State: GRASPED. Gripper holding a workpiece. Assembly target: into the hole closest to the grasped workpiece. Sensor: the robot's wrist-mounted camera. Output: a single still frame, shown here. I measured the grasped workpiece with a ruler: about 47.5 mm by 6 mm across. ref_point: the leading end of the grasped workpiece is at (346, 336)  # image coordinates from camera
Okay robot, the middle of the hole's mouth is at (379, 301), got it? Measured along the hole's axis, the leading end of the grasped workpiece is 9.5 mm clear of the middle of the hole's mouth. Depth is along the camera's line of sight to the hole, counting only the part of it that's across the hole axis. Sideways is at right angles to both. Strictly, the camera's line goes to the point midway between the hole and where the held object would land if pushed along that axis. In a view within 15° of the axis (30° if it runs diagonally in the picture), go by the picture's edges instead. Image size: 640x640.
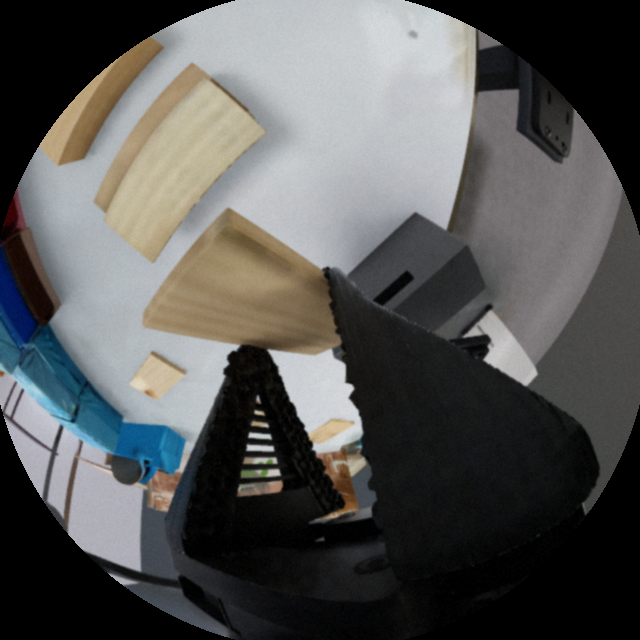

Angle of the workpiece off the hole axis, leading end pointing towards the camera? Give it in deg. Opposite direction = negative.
-25.9
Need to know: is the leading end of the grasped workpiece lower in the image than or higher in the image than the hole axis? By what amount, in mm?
Lower, 28.0 mm
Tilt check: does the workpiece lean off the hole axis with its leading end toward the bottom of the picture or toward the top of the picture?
Up
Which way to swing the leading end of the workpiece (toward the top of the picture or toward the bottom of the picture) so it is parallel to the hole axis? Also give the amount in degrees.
Down, 2.7 degrees
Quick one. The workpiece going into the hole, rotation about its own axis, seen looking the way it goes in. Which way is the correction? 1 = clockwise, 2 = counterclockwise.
2
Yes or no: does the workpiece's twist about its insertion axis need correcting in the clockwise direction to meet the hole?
No
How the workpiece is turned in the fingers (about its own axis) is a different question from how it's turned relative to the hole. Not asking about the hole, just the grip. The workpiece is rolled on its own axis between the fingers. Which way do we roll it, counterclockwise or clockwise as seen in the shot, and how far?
Counterclockwise, 11.1°
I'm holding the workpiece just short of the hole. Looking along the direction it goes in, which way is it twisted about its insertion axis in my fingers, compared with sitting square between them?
Clockwise
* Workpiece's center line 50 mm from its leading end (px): (291, 319)
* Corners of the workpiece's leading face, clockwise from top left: (312, 346), (382, 314), (386, 324), (314, 356)
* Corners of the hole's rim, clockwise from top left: (347, 322), (407, 269), (414, 278), (350, 332)
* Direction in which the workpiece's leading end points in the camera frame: [0.52, 0.20, 0.83]
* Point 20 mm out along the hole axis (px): (358, 283)
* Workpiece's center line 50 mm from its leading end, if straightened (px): (273, 291)
